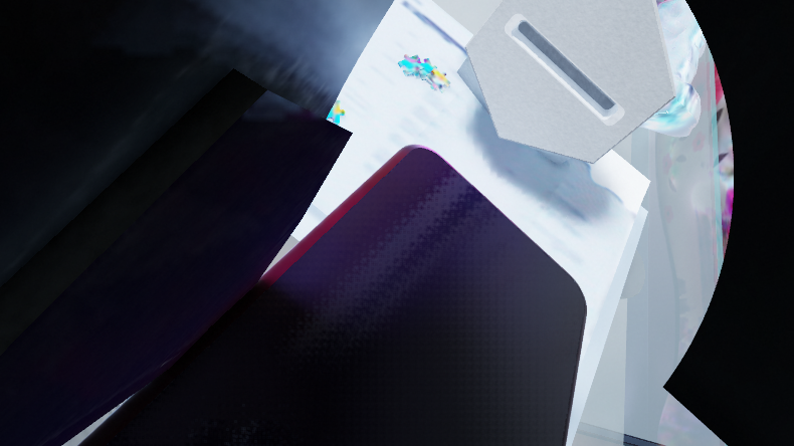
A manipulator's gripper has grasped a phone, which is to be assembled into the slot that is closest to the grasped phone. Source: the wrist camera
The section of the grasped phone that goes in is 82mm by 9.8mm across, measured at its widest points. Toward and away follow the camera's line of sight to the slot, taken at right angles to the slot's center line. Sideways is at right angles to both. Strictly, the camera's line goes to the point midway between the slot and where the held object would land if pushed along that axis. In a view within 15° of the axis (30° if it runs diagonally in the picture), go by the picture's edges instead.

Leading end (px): [499, 220]
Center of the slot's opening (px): [564, 70]
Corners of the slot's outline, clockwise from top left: [522, 17], [621, 108], [604, 122], [508, 33]
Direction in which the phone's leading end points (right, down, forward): [0.34, -0.44, 0.83]
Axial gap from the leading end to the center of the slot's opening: 165.2 mm
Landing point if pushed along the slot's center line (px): [569, 78]
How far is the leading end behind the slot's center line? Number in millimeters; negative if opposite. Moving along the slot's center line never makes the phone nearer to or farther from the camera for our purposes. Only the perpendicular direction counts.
+3.3
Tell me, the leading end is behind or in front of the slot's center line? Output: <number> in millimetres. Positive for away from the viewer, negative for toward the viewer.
+3.3
